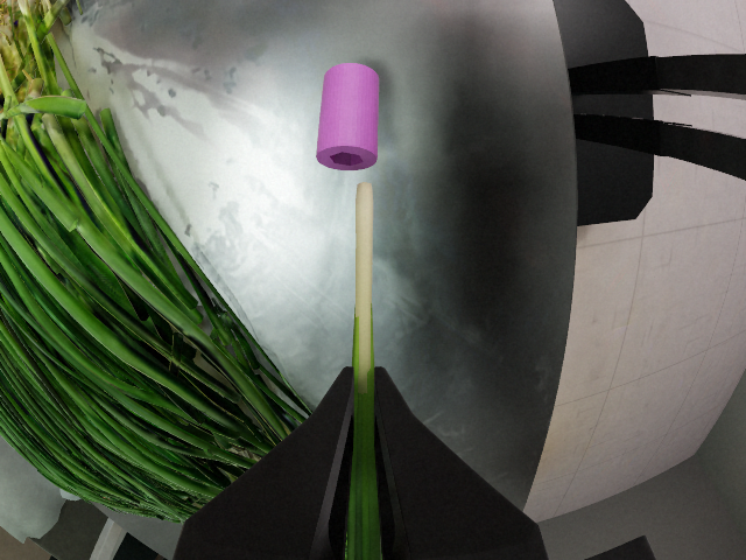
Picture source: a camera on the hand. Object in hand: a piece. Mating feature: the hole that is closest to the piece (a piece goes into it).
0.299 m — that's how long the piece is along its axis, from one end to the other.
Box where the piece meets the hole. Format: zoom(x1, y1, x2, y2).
zoom(300, 130, 450, 280)
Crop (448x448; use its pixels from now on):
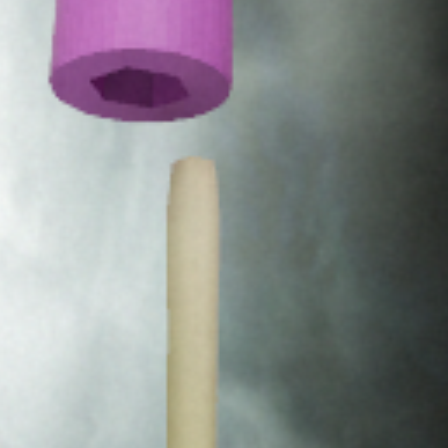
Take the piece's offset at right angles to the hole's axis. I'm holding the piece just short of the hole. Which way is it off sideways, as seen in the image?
Right.
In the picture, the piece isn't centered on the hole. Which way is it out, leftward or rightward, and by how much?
Rightward, 7 mm
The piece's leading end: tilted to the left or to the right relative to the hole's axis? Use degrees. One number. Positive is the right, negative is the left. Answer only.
-0.9
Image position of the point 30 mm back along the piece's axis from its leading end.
[192, 382]
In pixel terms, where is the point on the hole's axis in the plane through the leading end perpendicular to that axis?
[138, 127]
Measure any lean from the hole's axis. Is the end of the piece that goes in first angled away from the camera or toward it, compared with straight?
away
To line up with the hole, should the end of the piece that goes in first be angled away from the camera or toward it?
toward
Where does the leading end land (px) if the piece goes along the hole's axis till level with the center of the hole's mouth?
[195, 121]
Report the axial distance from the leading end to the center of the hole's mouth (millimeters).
5 mm
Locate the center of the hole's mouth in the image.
[140, 88]
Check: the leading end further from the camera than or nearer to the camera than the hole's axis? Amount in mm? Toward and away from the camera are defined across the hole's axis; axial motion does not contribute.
Further, 10 mm
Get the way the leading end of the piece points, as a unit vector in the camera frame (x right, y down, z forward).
[0.00, -0.98, 0.22]
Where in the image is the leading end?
[194, 158]
